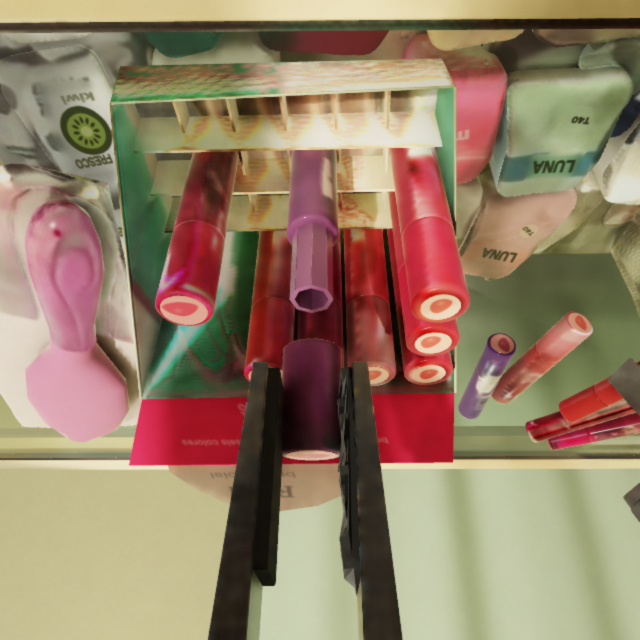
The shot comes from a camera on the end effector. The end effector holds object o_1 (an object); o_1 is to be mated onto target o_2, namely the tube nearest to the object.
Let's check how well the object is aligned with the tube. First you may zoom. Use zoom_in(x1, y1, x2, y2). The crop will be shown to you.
zoom_in(140, 200, 440, 500)
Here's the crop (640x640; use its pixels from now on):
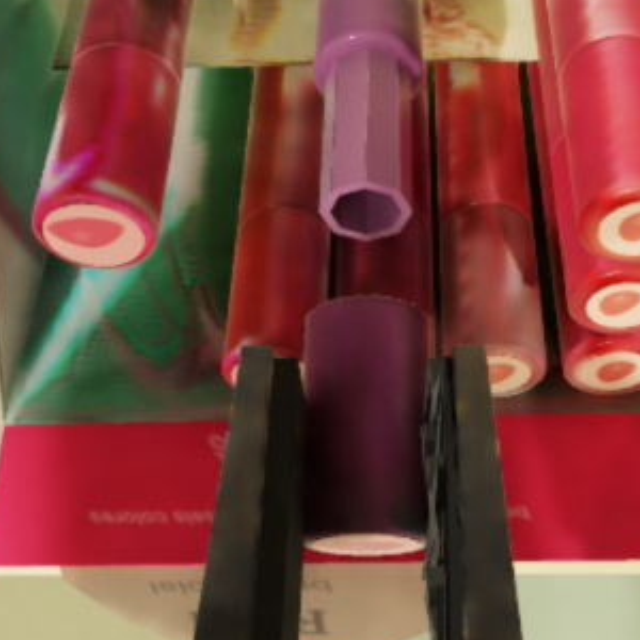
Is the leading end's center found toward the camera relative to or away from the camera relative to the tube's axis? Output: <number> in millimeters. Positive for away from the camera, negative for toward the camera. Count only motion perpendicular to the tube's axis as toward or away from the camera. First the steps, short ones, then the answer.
Leading end at (367, 318), tube at (365, 212)
Gap along the axis ≈ 13.5 mm
Pushed straight on, it lands at (368, 240)
Its miss has a component of 28.3 px away from the camera
Scale that way ≈ 4.44 px/mm
Offset = 28.3 / 4.44 = 6.4 mm
Answer: 6.4
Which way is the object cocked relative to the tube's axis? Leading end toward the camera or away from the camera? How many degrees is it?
Toward, 12°
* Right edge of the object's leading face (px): (430, 319)
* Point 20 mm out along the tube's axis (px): (363, 333)
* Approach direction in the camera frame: [0.00, -0.80, 0.60]
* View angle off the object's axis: 68°
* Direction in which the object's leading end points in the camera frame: [0.00, -0.90, 0.43]
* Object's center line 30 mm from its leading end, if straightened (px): (364, 528)
